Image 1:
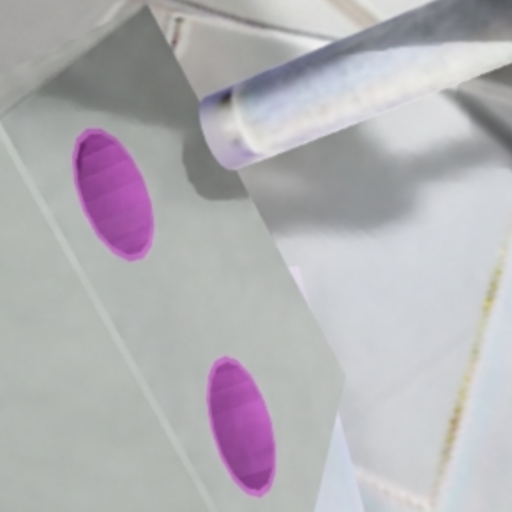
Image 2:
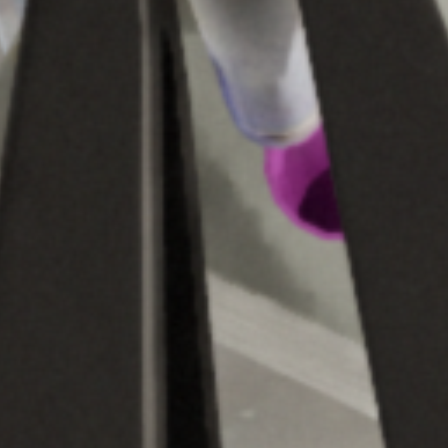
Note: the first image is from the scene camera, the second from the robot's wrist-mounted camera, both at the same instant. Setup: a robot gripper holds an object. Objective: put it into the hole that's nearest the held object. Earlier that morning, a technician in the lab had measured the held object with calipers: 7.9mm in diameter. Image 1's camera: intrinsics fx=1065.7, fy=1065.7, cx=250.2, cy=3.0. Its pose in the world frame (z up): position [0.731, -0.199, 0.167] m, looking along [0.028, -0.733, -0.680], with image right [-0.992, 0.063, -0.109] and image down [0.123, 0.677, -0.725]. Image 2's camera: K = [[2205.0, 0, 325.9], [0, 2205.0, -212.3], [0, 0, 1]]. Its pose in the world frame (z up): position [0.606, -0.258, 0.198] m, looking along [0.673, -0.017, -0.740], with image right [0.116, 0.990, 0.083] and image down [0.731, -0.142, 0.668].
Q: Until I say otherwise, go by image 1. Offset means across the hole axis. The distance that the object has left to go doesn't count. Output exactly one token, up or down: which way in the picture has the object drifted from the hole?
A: up

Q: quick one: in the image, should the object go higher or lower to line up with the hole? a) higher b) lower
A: b

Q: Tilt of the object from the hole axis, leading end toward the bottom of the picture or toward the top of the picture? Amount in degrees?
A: 1° up

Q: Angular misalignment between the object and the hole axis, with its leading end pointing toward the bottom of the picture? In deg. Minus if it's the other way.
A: -1

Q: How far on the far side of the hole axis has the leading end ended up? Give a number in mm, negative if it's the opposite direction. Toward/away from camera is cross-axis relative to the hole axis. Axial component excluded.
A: 5.0

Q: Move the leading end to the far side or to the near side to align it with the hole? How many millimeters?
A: 5.0 mm to the near side

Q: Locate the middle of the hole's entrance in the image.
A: (114, 193)

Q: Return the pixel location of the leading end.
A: (219, 133)

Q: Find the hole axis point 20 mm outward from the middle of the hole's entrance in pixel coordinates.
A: (293, 116)

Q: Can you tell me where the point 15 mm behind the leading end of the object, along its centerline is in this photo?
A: (354, 78)

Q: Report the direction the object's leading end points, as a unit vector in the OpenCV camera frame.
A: [-0.87, 0.39, 0.31]

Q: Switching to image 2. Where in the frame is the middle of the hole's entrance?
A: (346, 158)

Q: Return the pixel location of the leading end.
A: (277, 100)

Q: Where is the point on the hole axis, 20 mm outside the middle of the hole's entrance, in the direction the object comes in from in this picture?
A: (329, 93)

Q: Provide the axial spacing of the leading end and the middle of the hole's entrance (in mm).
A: 10.5

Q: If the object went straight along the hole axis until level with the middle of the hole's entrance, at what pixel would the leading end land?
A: (289, 133)

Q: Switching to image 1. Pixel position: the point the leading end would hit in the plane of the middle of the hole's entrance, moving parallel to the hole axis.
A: (131, 171)

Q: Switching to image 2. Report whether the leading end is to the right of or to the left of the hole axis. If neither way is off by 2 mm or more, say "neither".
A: Left

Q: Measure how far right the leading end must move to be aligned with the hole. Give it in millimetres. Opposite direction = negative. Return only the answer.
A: 4.7

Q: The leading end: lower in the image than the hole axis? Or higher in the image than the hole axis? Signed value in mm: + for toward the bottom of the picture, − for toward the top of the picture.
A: -2.2

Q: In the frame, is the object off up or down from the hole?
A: up

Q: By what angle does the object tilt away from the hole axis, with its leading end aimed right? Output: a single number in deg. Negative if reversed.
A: -1
